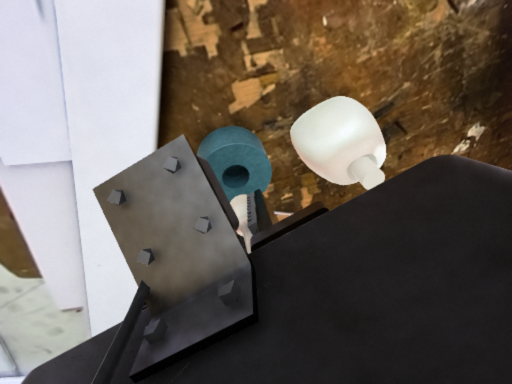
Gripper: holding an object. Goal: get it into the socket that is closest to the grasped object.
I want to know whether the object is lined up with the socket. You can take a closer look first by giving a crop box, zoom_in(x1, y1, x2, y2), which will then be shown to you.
zoom_in(190, 130, 300, 240)
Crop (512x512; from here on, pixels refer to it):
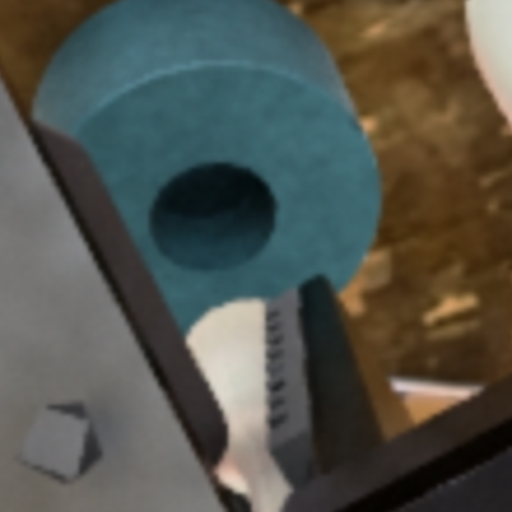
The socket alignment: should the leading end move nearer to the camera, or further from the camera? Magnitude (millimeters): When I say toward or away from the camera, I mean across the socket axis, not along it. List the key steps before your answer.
Leading end at [245, 351], socket at [213, 218]
Gap along the axis ≈ 28.9 mm
Pushed straight in, it lands at [211, 215]
Its miss has a component of 4.0 px nearer to the camera
Scale that way ≈ 6.6 px/mm
Offset = 4.0 / 6.6 = 0.6 mm
Final answer: 0.6 mm further
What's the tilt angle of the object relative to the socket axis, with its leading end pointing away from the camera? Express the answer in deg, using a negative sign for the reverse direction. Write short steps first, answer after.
Leading end at [245, 351]
20 mm back along its center line: [272, 467]
If it were straight, that would be at [274, 470]
The difference has a component of 2.6 px nearer to the camera
At about 7.28 px/mm, that's 2.6 / 7.28 = 0.4 mm
Its tail end leans asin(0.4 / 20) = 1° that way, so its leading end points further from the camera
Final answer: 1
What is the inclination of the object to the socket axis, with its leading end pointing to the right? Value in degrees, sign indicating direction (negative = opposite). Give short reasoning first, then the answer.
Leading end at [245, 351]
20 mm back along its center line: [272, 467]
If it were straight, that would be at [274, 470]
The difference has a component of 1.6 px to the left
At about 9.85 px/mm, that's 1.6 / 9.85 = 0.2 mm
Its tail end leans asin(0.2 / 20) = 1° that way, so its leading end points to the right
Final answer: 1
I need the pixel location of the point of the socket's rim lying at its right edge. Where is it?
[276, 203]
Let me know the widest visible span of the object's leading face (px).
129
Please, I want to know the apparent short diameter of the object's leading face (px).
101
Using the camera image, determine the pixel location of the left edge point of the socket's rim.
[150, 234]
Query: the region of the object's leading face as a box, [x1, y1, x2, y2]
[182, 299, 308, 401]
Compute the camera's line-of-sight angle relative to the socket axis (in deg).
33
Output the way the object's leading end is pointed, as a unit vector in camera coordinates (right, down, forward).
[-0.17, -0.56, 0.81]
